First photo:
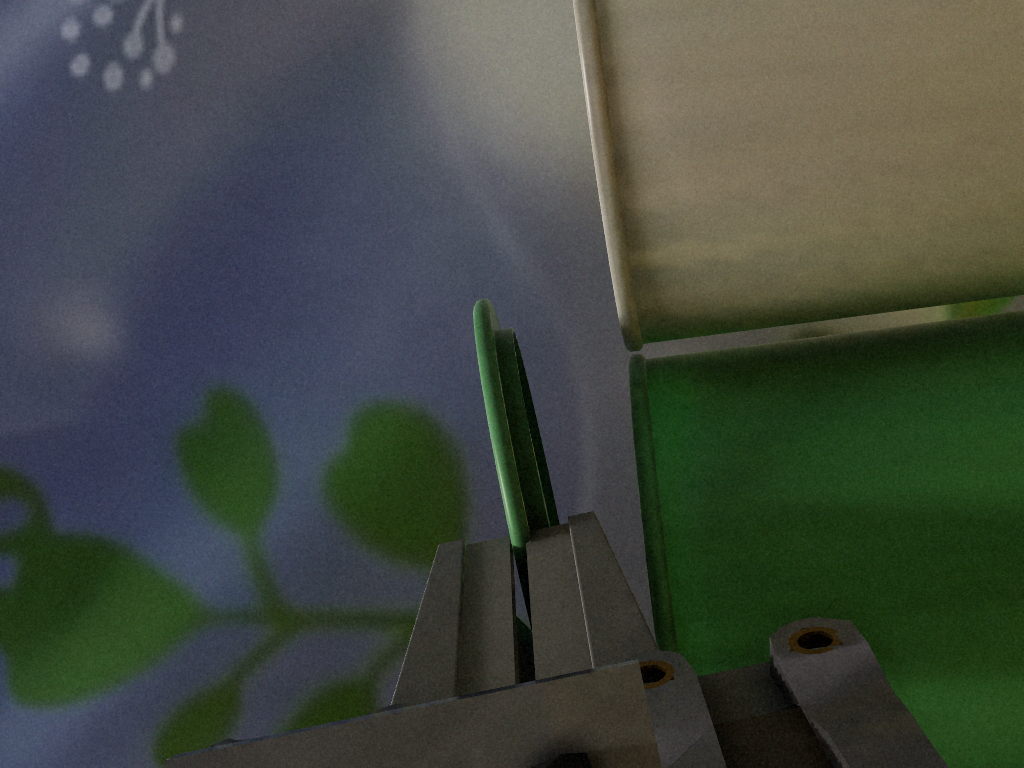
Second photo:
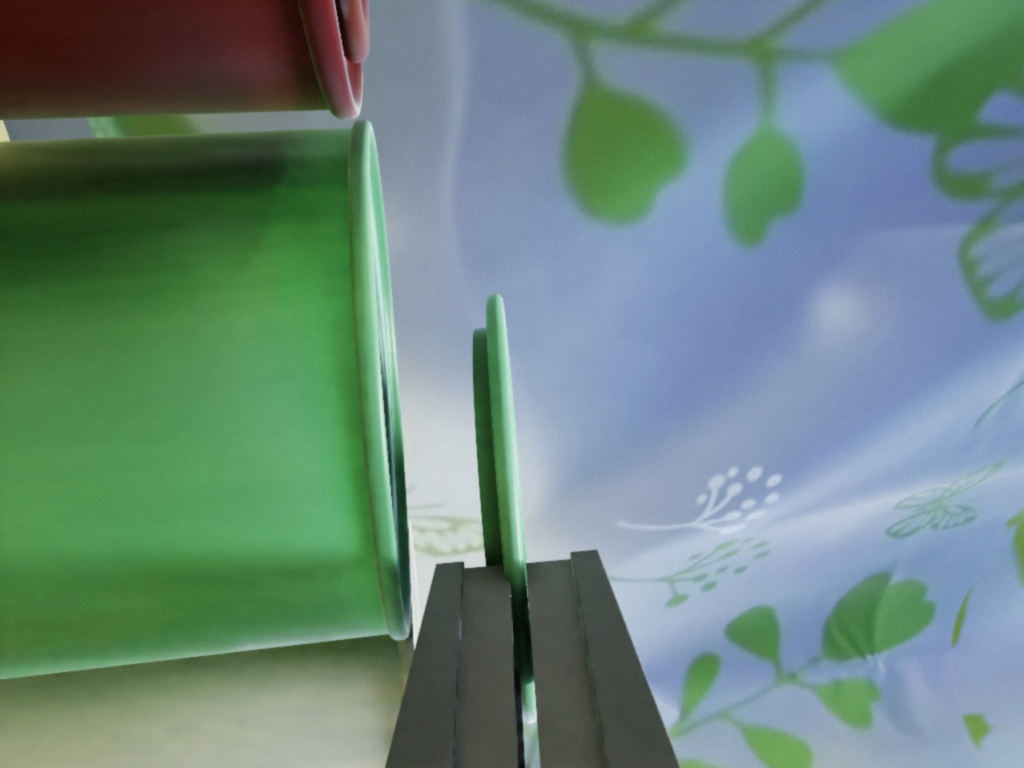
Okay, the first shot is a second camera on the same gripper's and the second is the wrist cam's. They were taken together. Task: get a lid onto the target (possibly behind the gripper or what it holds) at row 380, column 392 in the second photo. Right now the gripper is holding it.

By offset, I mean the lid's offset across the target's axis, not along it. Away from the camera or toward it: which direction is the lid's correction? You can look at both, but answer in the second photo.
Toward the camera.

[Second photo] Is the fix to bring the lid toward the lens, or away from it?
Toward the lens, 3 mm.

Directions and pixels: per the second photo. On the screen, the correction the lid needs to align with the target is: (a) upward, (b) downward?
(a) upward

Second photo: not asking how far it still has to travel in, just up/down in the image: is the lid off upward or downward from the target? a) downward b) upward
a

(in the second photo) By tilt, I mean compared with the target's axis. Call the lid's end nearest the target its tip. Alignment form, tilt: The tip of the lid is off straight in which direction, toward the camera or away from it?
The tip is off straight by 7° away from the camera.
